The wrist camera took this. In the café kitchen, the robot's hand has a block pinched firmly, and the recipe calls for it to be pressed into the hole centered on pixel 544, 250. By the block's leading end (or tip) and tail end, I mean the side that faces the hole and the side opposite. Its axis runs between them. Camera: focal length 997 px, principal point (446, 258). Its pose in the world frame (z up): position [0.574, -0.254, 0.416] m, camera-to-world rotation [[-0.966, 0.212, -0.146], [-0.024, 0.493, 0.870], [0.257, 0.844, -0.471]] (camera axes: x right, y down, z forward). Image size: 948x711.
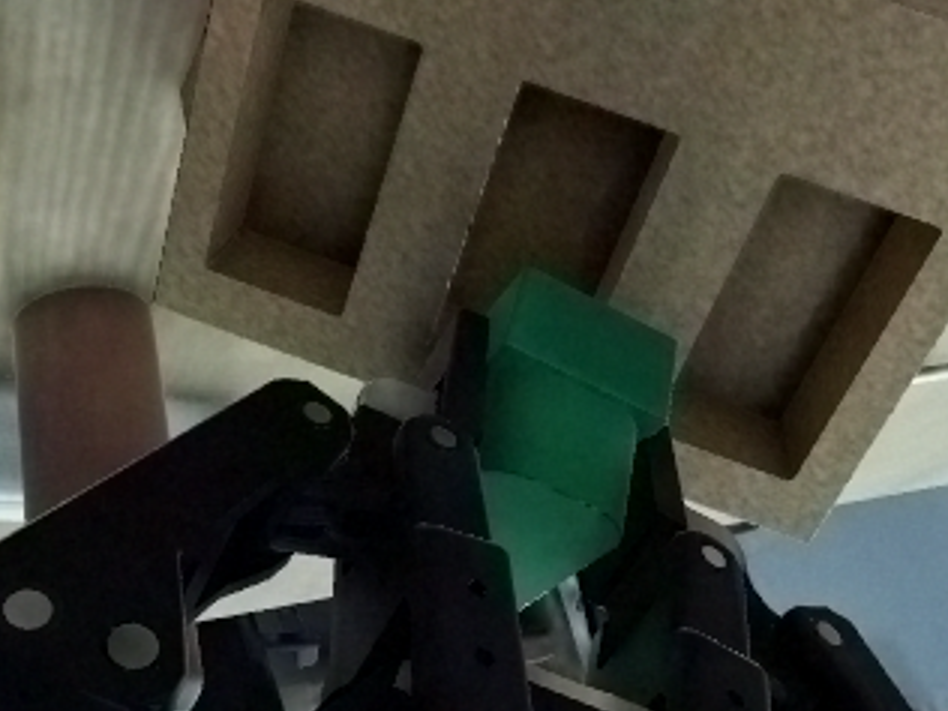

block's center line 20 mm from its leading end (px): (504, 468)
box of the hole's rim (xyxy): [425, 78, 682, 400]
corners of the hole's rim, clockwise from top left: (520, 78), (682, 136), (565, 400), (425, 348)
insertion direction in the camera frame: [0.17, -0.41, 0.89]
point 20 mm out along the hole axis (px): (535, 293)
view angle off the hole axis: 24°
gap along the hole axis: 14.2 mm
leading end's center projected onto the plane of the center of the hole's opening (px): (532, 348)
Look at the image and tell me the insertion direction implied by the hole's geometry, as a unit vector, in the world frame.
[-0.39, 0.57, -0.72]
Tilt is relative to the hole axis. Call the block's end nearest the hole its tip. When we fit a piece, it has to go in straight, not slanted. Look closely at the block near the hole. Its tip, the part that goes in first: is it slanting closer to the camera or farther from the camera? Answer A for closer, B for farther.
A
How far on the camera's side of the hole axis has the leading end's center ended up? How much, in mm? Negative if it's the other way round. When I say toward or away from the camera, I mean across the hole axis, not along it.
-23.1
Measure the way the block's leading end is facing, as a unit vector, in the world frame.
[-0.48, 0.22, -0.85]
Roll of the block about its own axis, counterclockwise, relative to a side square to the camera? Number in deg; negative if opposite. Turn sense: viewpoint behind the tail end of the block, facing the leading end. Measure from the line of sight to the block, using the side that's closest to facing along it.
-19
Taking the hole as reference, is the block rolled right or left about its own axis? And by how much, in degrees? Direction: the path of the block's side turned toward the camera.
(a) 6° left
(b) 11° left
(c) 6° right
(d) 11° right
d
